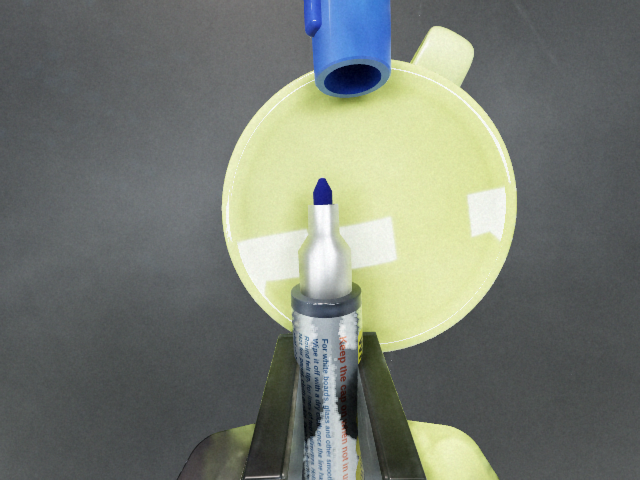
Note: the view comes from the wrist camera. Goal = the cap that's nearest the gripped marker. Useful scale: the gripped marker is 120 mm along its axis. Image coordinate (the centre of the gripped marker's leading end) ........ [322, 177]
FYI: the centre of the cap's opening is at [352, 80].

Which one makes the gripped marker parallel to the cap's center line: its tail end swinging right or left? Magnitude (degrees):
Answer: 1° right

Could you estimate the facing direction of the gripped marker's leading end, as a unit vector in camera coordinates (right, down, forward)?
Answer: [-0.04, -0.98, -0.17]

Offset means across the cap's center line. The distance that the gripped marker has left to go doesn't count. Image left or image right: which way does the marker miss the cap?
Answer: Image left

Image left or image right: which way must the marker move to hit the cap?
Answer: Image right

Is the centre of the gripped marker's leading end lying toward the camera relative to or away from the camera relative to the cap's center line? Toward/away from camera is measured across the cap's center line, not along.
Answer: Toward

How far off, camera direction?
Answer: 2.8 mm too close to the camera.

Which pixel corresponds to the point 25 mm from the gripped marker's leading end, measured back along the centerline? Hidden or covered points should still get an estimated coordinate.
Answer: [325, 279]

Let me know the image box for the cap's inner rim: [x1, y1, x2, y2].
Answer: [324, 64, 381, 94]

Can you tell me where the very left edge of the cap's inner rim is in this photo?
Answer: [323, 83]

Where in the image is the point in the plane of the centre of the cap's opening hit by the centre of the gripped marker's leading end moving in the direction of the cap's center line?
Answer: [317, 77]

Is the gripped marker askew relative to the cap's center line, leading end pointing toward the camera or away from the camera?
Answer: Toward

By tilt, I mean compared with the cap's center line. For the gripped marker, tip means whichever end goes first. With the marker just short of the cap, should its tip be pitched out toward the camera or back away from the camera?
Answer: Back away from the camera

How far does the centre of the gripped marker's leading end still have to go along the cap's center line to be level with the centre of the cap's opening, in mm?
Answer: 21.9 mm

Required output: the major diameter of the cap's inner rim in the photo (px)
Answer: 58

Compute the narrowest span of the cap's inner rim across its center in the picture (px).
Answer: 29
